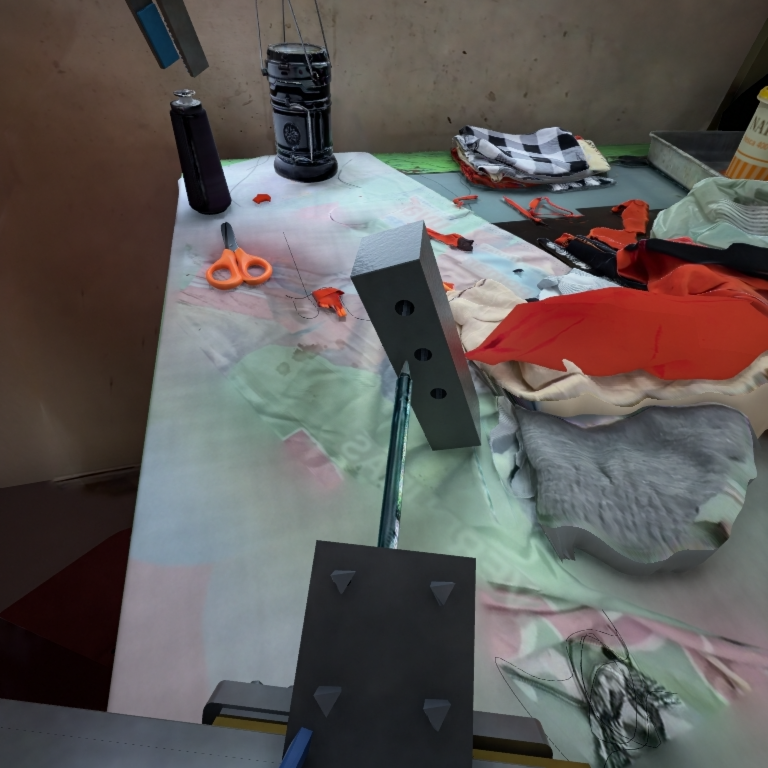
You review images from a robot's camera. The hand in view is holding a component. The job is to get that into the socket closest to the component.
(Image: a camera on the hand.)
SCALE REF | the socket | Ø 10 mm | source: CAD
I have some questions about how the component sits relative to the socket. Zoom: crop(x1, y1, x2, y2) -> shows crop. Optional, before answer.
crop(360, 340, 460, 440)
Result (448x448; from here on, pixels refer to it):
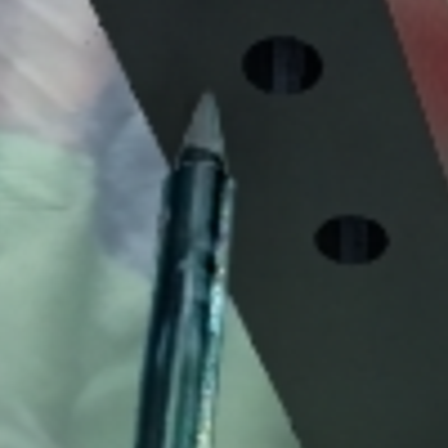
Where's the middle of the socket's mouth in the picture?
(282, 66)
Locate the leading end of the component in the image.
(209, 87)
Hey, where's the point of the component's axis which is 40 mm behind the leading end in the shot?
(180, 368)
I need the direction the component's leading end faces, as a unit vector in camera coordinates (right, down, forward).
[0.11, -0.81, 0.57]
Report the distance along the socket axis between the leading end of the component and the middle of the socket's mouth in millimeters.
6 mm
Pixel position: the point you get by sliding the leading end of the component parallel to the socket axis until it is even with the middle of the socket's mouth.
(212, 56)
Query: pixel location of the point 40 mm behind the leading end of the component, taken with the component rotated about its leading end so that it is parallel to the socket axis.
(180, 338)
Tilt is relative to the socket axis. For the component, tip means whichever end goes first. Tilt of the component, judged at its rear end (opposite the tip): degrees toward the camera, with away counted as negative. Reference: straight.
-8.1°
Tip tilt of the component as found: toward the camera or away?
As found, the tip is tilted 8.1° toward the camera.
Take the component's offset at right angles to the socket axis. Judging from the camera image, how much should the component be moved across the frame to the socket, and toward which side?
9 mm toward the right
